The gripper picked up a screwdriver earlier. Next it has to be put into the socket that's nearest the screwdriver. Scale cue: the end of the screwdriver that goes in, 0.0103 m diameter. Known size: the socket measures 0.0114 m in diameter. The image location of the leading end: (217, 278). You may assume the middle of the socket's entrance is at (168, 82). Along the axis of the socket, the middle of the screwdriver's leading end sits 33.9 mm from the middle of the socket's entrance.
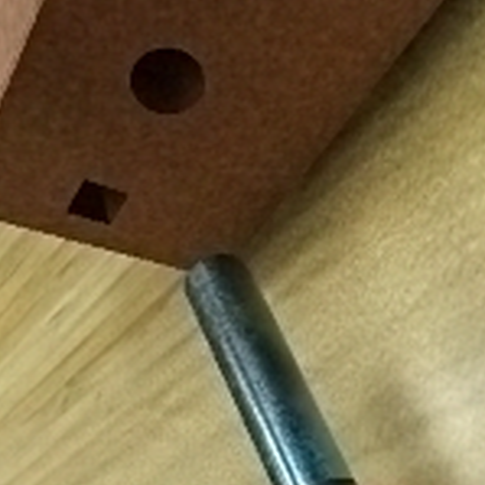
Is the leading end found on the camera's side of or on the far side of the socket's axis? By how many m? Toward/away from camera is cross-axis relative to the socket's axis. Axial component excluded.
0.0032 m to the far side

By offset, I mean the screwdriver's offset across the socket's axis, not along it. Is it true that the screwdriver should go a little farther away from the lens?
No

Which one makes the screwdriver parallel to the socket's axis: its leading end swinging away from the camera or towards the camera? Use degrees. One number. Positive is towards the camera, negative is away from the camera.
5

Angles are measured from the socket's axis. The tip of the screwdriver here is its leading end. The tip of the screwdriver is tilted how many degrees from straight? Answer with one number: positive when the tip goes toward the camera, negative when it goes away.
-5°
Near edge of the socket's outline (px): (157, 49)
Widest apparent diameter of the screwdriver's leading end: 70 px
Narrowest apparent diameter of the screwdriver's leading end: 51 px
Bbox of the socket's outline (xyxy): [130, 48, 205, 114]
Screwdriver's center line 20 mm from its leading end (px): (266, 383)
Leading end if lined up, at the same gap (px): (228, 260)
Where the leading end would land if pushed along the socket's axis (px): (159, 103)
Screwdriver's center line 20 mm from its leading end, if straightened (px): (255, 394)
